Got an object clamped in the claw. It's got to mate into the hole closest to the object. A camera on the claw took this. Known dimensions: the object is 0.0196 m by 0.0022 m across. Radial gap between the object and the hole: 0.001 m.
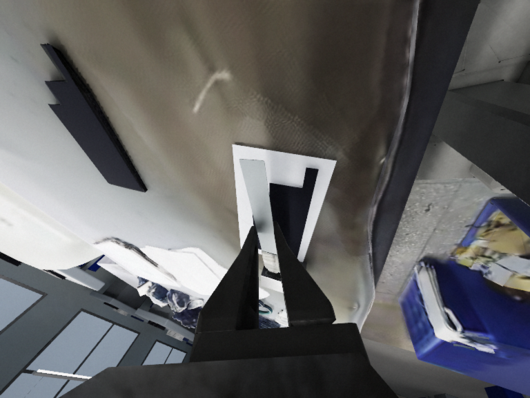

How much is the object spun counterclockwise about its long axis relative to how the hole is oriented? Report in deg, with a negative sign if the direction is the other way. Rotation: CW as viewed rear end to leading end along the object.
-3.4
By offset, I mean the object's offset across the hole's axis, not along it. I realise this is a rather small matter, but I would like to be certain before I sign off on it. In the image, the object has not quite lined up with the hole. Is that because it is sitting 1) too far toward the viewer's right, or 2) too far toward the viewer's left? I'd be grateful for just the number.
2
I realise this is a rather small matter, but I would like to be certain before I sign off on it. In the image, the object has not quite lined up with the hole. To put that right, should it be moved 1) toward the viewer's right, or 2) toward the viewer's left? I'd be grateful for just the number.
1
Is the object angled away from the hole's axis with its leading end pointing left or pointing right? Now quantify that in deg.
right, 6.5 degrees
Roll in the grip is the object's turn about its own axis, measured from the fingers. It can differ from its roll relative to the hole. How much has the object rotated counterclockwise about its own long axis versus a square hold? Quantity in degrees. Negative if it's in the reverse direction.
-22.5
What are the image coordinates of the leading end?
(273, 271)
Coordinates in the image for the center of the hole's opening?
(274, 275)
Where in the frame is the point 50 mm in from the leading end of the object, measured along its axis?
(268, 249)
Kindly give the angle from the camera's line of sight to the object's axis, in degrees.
25.1 degrees
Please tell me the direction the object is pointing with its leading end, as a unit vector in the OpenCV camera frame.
[0.12, 0.75, 0.65]
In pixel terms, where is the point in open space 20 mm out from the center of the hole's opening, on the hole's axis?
(275, 267)
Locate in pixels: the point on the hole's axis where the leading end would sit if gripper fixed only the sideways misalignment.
(274, 271)
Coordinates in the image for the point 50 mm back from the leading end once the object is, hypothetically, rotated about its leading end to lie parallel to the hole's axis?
(274, 249)
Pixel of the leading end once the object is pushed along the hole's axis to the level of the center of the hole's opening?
(273, 274)
